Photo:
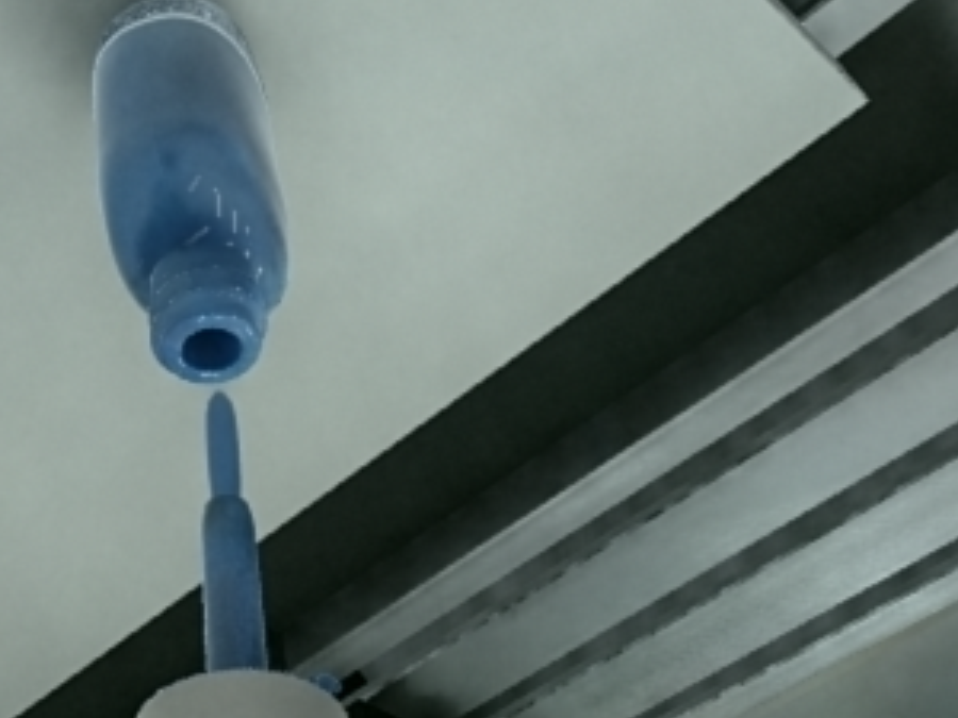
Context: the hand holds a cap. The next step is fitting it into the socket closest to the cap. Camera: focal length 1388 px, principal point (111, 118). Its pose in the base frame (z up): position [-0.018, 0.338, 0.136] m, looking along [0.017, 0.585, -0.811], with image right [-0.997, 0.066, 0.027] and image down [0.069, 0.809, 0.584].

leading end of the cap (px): (219, 395)
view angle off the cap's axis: 48 degrees
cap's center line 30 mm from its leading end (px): (237, 678)
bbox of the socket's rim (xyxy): [181, 329, 240, 371]
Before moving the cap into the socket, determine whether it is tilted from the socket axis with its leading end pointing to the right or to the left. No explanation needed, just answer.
right
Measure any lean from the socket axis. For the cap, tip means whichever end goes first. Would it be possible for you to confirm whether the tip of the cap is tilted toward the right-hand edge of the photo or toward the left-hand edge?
It is tilted toward the right-hand edge.
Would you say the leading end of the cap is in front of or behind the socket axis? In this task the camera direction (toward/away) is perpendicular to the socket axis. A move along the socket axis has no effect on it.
in front
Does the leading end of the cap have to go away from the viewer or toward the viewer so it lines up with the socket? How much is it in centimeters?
away, 0.42 cm
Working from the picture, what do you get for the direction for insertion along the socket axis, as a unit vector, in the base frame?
[0.00, 0.00, -1.00]
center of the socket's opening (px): (211, 350)
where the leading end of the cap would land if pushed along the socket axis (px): (210, 321)
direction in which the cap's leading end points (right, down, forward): [0.01, -0.60, 0.80]
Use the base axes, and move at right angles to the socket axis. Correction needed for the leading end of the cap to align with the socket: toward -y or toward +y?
+y
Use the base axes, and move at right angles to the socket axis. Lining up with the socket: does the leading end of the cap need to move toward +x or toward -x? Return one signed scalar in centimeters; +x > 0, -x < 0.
0.00
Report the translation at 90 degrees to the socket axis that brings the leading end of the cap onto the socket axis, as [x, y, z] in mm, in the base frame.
[0.0, 4.2, 0.0]
